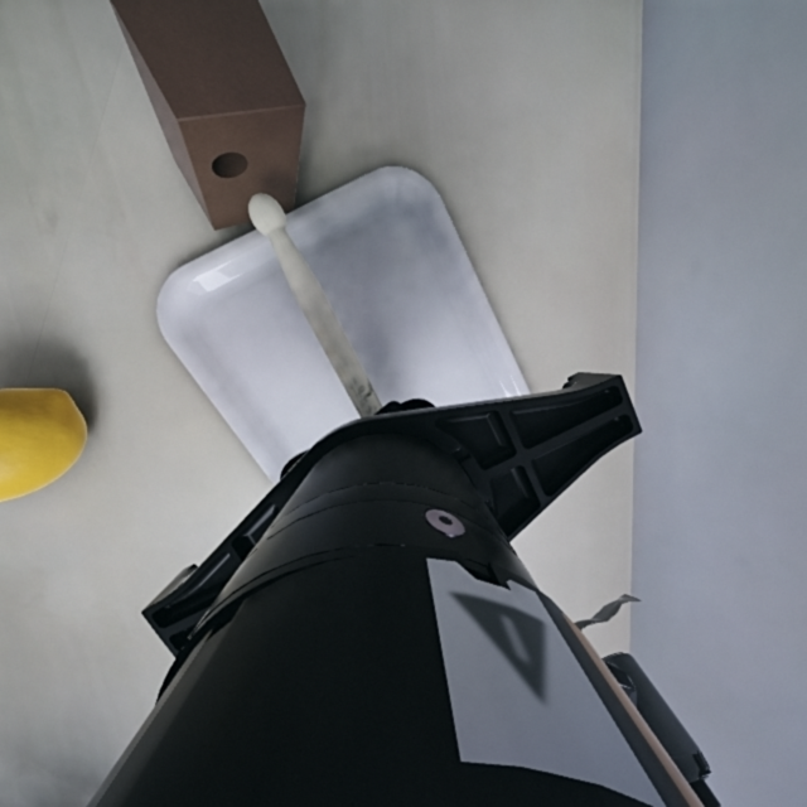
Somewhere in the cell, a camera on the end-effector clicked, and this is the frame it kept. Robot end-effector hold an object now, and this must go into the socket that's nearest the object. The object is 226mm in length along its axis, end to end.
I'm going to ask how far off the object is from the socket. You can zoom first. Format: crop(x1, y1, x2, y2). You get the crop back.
crop(140, 100, 370, 330)
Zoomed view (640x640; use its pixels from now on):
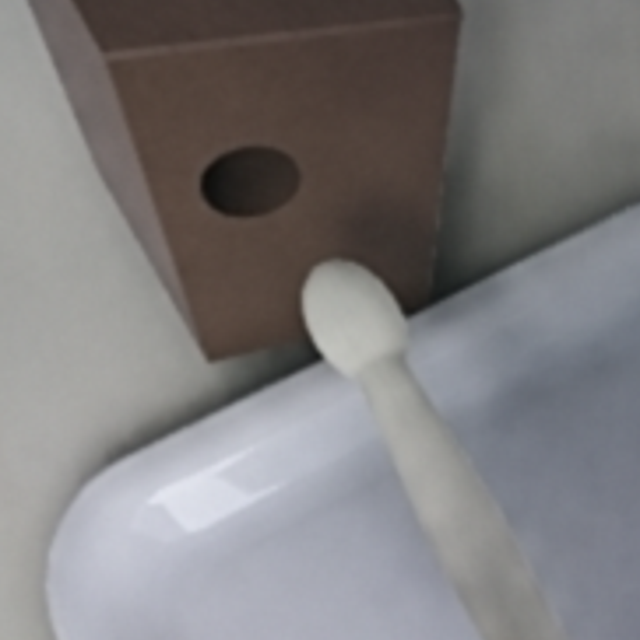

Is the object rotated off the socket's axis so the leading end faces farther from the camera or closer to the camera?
Closer

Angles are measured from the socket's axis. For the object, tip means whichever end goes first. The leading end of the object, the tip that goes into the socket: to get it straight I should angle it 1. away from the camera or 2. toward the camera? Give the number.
1
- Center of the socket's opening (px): [251, 183]
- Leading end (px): [326, 266]
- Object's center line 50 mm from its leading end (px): [479, 553]
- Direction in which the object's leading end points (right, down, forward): [-0.42, -0.86, -0.27]
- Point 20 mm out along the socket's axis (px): [318, 308]
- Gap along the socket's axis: 14.9 mm
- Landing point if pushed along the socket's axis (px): [276, 173]
